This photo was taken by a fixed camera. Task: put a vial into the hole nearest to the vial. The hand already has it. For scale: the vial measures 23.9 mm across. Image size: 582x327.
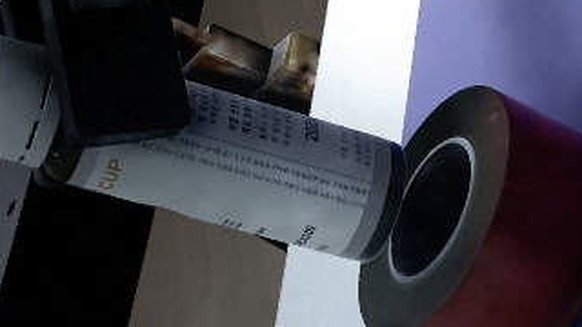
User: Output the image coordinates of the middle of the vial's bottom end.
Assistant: [385, 204]
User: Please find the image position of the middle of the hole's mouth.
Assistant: [430, 209]
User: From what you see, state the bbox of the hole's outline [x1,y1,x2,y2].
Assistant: [392, 144, 470, 275]
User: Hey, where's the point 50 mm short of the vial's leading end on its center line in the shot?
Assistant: [130, 132]
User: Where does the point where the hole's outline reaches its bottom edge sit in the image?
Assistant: [402, 275]
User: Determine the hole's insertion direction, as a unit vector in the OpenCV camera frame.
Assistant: [0.82, 0.37, 0.45]
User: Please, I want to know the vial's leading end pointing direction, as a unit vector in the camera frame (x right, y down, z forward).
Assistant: [0.90, 0.26, 0.34]
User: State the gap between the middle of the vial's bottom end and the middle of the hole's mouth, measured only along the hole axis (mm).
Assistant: 7.2 mm
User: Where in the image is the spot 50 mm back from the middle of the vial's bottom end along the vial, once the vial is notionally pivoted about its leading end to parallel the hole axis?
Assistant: [150, 102]
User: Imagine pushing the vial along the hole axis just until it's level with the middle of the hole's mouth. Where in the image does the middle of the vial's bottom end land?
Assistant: [417, 217]
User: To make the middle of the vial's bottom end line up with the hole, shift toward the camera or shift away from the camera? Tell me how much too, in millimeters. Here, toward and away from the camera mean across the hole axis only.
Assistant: Toward, 4.0 mm
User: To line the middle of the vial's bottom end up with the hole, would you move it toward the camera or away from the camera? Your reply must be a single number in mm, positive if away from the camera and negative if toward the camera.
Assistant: -4.0
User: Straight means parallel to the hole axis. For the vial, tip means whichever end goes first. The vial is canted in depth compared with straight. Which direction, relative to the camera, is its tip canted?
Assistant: Toward the camera
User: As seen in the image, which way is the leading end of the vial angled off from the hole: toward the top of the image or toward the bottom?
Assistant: top
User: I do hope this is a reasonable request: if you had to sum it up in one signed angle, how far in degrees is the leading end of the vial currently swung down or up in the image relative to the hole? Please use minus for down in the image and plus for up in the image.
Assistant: +7.4°
